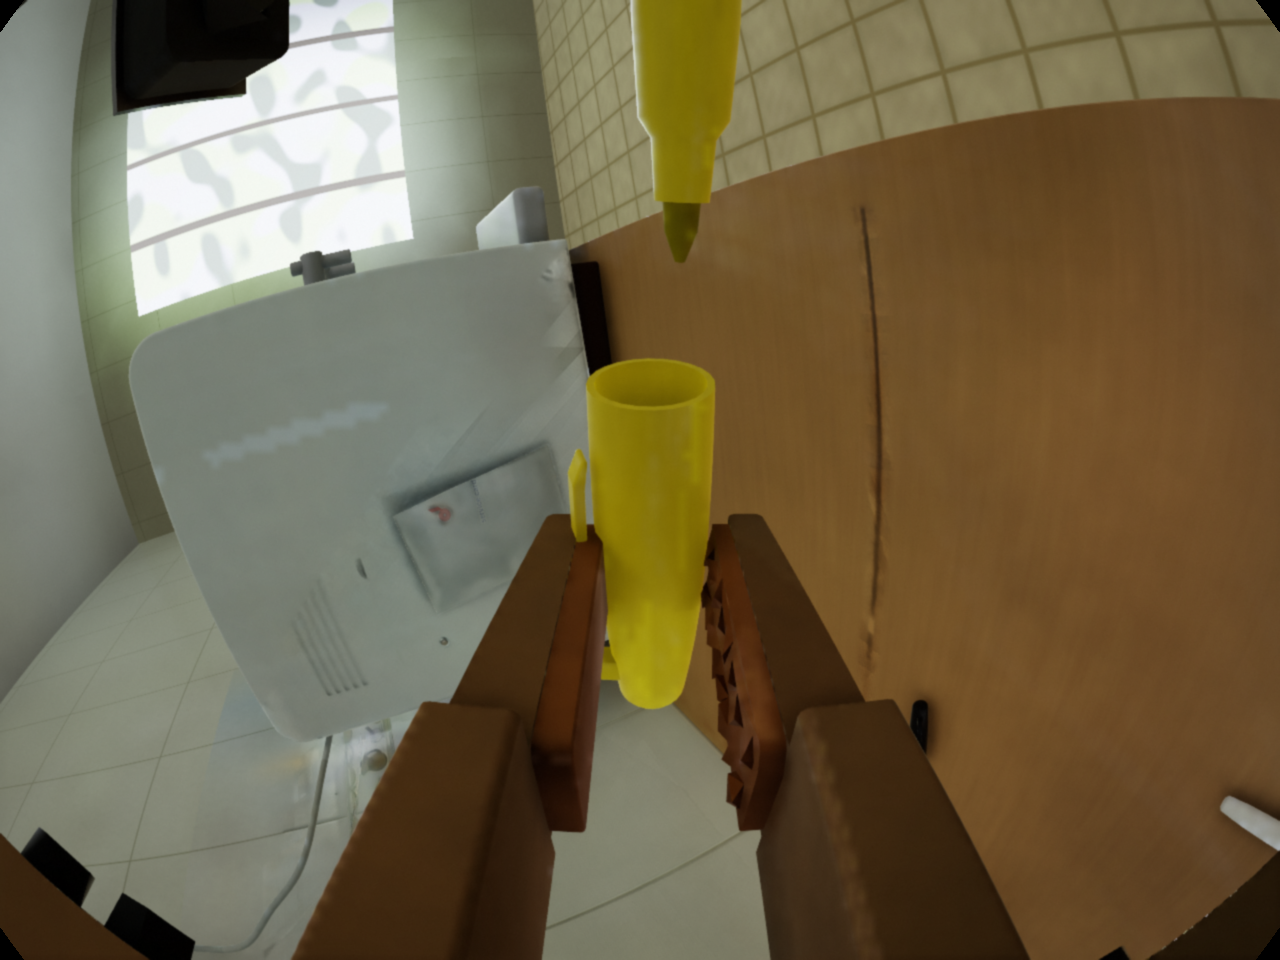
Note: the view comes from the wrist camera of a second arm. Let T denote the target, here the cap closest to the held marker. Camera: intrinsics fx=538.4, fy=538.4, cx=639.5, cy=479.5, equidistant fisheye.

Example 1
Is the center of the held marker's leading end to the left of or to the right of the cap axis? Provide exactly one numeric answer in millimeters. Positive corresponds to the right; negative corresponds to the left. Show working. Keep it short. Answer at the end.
Leading end at [679, 261], cap at [650, 381]
Gap along the axis ≈ 12.1 mm
Pushed straight in, it lands at [678, 375]
Its miss has a component of 27.8 px to the right
Scale that way ≈ 9.69 px/mm
Offset = 27.8 / 9.69 = 2.9 mm
So: +2.9
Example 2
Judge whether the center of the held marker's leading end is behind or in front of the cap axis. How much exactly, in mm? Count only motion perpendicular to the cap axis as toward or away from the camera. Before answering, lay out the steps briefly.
Leading end at [679, 261], cap at [650, 381]
Gap along the axis ≈ 12.1 mm
Pushed straight in, it lands at [678, 375]
Its miss has a component of 6.3 px away from the viewer
Scale that way ≈ 3.8 px/mm
Offset = 6.3 / 3.8 = 1.7 mm
So: 1.7 mm behind
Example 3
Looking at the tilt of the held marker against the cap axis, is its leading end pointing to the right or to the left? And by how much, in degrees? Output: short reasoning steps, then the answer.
Leading end at [679, 261]
20 mm back along its center line: [685, 58]
If it were straight, that would be at [679, 57]
The difference has a component of 5.9 px to the right
At about 11.22 px/mm, that's 5.9 / 11.22 = 0.5 mm
Its back end leans asin(0.5 / 20) = 1° that way, so its leading end points to the left
So: 1 degree left
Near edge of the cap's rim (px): [649, 406]
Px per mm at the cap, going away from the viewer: 3.9
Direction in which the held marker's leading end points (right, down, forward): [-0.01, 0.83, 0.55]
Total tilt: 2 degrees
